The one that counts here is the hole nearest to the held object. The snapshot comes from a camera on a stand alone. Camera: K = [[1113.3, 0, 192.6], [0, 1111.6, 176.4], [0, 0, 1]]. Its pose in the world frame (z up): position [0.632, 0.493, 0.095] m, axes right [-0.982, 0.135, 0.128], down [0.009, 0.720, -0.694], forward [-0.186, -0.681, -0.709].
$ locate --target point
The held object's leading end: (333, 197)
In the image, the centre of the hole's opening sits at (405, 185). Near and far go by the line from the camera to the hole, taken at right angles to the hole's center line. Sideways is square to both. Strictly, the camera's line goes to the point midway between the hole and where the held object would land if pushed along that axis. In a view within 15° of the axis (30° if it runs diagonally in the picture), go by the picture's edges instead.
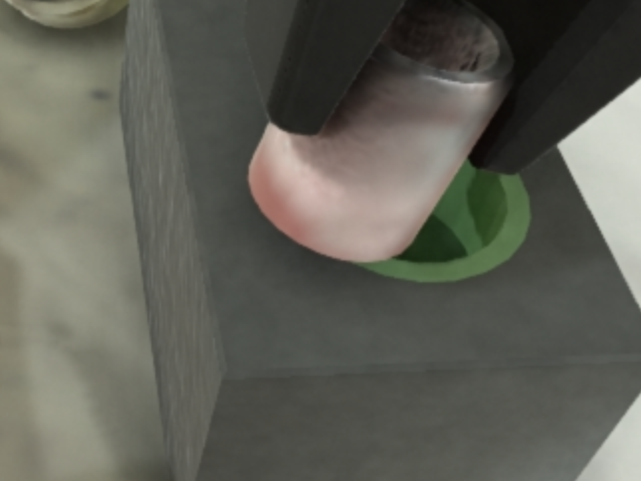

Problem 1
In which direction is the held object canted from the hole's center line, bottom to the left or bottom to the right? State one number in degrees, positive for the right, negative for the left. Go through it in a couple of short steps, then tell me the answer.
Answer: Bottom at (333, 197)
10 mm back along its center line: (384, 99)
If it were straight, that would be at (363, 102)
The difference has a component of 18.7 px to the right
At about 14.03 px/mm, that's 18.7 / 14.03 = 1.3 mm
Its tail end leans asin(1.3 / 10) = 7° that way, so its bottom points to the left
So: -7
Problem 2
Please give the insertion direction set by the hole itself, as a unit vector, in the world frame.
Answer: [0.00, 0.00, -1.00]
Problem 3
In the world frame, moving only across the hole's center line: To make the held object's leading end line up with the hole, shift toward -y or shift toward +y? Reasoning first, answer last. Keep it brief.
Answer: Move to the right ≈ 5.2 mm, along [-0.88, 0.47, 0.00]
Move further from the camera ≈ 11.2 mm, along [-0.47, -0.88, 0.00]
y: 5.2 × 0.47 + 11.2 × -0.88 = -7.4 mm
So: -y
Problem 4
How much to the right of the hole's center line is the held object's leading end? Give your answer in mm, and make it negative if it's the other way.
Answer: -5.2
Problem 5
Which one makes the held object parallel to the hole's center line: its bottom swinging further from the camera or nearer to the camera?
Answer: Further
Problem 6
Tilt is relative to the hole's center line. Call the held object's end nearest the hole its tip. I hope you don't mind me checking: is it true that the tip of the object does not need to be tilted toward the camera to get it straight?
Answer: Yes
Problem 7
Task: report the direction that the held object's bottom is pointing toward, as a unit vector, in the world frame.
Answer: [0.17, 0.04, -0.98]
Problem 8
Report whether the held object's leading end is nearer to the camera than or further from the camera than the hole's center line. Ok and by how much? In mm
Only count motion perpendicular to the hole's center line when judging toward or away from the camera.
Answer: 11.2 mm nearer
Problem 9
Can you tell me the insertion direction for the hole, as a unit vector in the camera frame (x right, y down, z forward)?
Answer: [-0.13, 0.69, 0.71]
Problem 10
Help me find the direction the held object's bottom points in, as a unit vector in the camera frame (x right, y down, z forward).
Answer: [-0.29, 0.72, 0.63]
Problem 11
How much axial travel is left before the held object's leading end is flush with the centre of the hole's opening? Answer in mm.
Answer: 6.7 mm
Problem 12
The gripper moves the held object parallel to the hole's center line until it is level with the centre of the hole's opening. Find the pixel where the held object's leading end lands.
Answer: (315, 252)
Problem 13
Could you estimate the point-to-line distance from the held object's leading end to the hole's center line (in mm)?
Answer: 12.4
